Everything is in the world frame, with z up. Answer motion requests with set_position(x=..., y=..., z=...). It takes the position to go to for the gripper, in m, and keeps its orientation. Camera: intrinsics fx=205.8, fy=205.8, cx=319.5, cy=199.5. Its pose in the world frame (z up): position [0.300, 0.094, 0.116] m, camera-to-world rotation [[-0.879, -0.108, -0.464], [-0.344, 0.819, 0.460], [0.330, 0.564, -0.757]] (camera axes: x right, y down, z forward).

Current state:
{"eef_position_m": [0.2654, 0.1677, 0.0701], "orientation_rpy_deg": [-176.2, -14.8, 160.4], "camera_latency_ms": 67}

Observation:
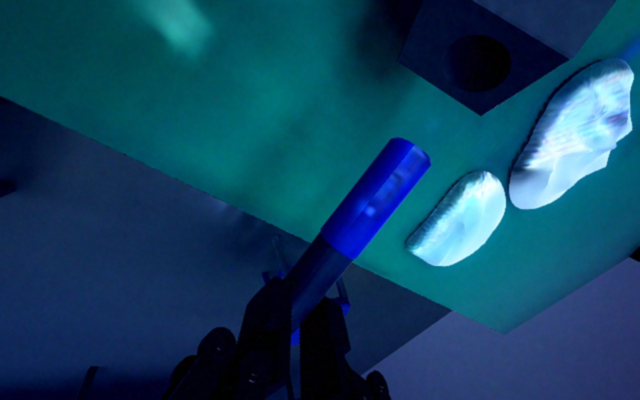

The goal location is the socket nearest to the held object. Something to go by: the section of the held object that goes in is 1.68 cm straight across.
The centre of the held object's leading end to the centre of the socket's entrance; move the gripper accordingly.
set_position(x=0.2544, y=0.1383, z=0.0645)
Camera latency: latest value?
67 ms
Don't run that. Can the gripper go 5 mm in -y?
set_position(x=0.2654, y=0.1627, z=0.0701)
